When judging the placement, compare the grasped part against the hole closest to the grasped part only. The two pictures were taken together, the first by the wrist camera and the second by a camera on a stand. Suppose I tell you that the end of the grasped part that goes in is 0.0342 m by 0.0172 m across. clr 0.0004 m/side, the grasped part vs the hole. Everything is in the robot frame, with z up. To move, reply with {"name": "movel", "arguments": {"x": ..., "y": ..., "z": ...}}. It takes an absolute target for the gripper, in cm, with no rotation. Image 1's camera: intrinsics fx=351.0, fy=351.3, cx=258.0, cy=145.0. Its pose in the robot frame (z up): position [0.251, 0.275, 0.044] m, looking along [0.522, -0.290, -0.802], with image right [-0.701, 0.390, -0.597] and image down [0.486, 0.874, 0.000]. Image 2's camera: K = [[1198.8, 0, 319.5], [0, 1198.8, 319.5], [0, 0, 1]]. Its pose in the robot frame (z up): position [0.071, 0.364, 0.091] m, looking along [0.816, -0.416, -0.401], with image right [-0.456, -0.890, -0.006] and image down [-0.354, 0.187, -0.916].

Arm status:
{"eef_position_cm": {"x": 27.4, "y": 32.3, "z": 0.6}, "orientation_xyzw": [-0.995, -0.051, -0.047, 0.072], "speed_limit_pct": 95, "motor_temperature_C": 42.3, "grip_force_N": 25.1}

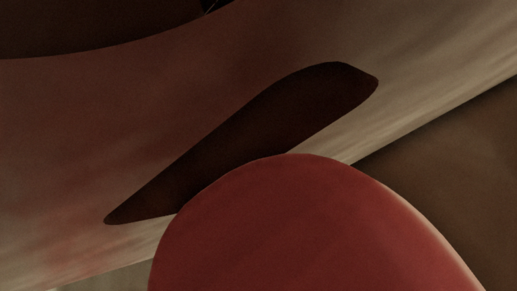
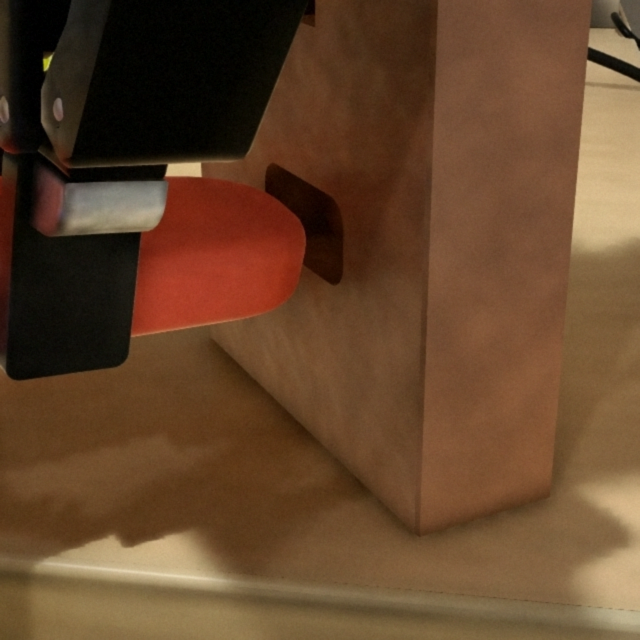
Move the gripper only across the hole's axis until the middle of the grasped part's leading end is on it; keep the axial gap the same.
{"name": "movel", "arguments": {"x": 27.0, "y": 32.3, "z": 1.1}}
